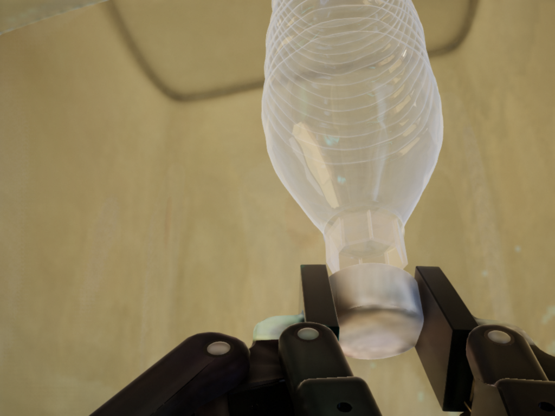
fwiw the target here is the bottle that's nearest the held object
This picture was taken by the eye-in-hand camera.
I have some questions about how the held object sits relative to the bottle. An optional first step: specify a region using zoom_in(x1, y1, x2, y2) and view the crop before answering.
zoom_in(300, 200, 470, 370)
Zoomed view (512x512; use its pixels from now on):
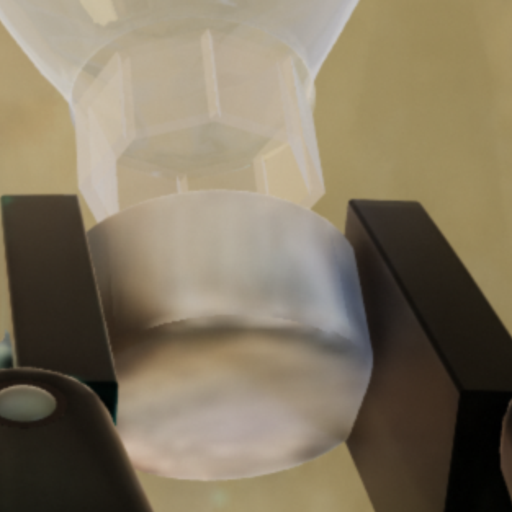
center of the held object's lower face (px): [205, 276]
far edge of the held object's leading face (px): [213, 358]
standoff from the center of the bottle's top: 7 mm
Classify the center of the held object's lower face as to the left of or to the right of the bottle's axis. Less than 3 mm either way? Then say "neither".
neither
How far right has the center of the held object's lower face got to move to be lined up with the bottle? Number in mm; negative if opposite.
0
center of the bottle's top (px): [201, 190]
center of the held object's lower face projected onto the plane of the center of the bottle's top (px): [199, 218]
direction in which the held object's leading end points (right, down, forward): [0.01, -0.73, 0.69]
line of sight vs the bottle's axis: 52°
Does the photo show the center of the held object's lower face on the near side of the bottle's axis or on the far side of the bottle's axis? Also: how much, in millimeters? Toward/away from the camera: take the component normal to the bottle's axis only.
4 mm to the far side
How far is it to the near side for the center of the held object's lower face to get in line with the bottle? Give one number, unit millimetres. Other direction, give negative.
4
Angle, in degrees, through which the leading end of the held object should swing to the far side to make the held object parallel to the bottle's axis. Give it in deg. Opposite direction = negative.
0
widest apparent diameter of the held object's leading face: 303 px
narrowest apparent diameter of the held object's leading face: 175 px
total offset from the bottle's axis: 4 mm
